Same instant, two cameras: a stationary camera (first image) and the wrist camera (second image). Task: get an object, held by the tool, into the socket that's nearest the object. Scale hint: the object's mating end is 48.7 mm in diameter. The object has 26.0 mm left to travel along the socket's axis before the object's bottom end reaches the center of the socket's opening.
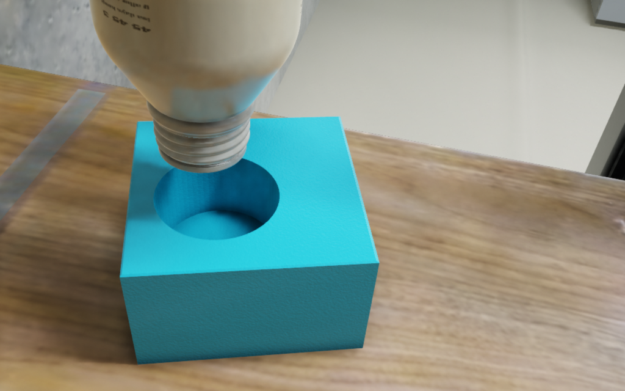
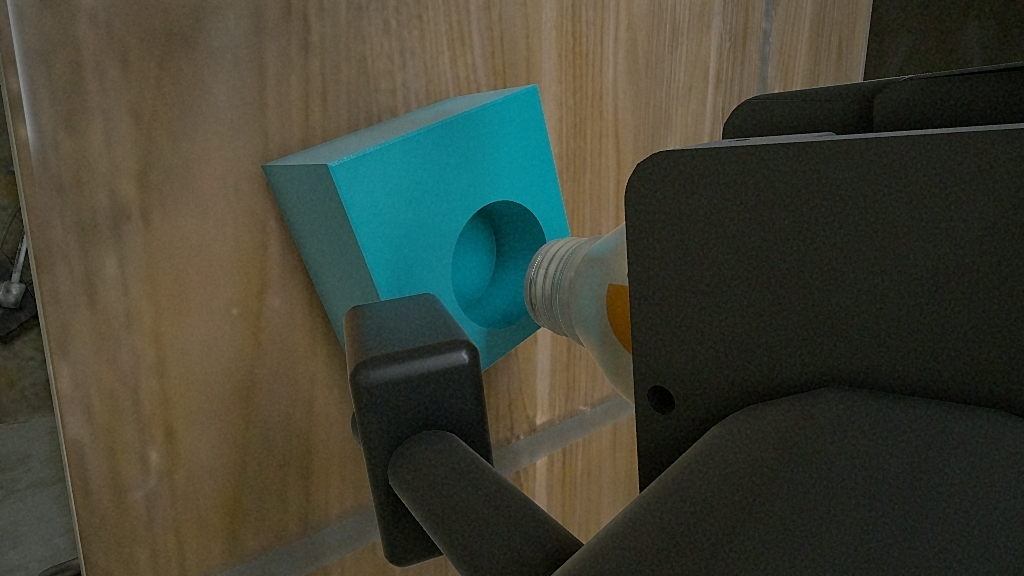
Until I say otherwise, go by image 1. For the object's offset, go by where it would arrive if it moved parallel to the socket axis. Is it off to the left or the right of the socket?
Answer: left
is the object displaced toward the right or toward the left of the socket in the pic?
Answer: toward the left
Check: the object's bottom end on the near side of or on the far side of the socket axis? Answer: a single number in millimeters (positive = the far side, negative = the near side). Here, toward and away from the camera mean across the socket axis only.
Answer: -1.0
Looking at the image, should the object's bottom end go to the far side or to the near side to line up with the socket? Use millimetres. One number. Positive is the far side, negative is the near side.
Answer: 1.0
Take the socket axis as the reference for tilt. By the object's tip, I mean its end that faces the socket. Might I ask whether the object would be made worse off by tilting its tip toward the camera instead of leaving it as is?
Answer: Yes
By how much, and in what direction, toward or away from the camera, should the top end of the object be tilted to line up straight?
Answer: 2° toward the camera
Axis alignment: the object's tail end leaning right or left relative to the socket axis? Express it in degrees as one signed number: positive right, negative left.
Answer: 2
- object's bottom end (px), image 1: (202, 146)
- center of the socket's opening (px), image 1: (217, 194)
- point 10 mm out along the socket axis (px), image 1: (216, 176)
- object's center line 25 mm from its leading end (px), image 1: (201, 90)
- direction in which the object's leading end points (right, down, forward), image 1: [-0.08, 0.76, 0.65]
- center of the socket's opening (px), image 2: (503, 265)
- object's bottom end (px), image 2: (556, 284)
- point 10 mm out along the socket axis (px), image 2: (521, 269)
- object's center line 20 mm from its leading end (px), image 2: (598, 292)
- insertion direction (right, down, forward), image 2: [-0.68, -0.15, 0.72]
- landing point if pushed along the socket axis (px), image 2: (508, 274)
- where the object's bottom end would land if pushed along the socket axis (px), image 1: (206, 196)
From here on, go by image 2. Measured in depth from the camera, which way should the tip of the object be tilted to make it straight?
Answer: Toward the camera
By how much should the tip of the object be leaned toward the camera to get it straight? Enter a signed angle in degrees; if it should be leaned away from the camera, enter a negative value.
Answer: 2°
